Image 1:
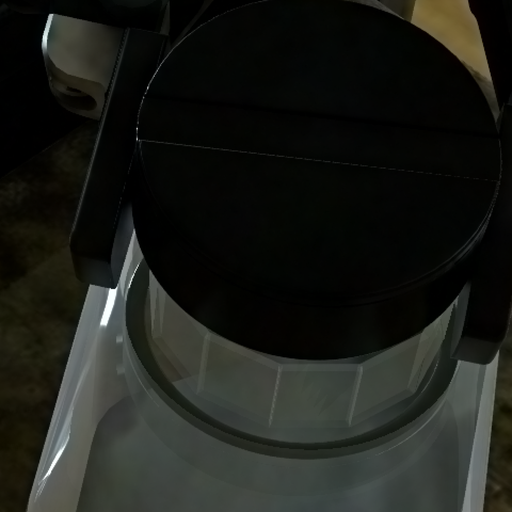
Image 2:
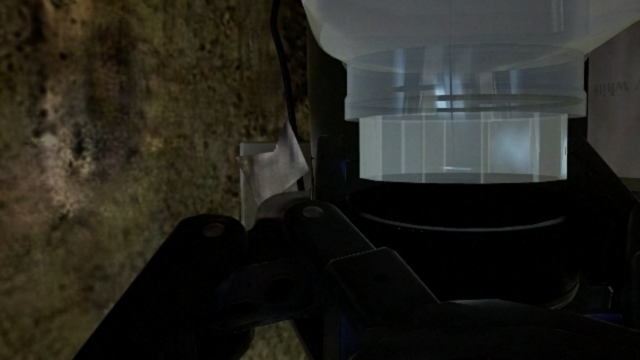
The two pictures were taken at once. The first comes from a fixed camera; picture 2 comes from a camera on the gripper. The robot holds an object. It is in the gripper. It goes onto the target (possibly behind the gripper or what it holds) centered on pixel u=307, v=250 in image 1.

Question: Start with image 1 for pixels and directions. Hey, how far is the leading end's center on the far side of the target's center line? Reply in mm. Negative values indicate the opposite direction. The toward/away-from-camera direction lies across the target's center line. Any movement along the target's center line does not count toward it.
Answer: 3.9
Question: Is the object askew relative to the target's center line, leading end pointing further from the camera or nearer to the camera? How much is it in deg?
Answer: 8 degrees further
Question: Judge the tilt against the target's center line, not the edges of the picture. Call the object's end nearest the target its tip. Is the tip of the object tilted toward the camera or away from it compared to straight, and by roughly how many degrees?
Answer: Away from the camera, 8°
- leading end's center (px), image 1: [307, 208]
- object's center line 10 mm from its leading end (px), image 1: [314, 172]
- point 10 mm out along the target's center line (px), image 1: [315, 208]
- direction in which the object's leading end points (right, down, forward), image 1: [-0.12, 0.56, 0.82]
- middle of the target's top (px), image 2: [460, 177]
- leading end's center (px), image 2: [458, 200]
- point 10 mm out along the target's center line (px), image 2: [460, 217]
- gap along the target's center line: 5.4 mm
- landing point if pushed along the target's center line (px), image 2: [458, 177]
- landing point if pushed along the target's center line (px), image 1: [303, 230]
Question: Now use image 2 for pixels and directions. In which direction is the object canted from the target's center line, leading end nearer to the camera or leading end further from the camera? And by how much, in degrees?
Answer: 8 degrees nearer
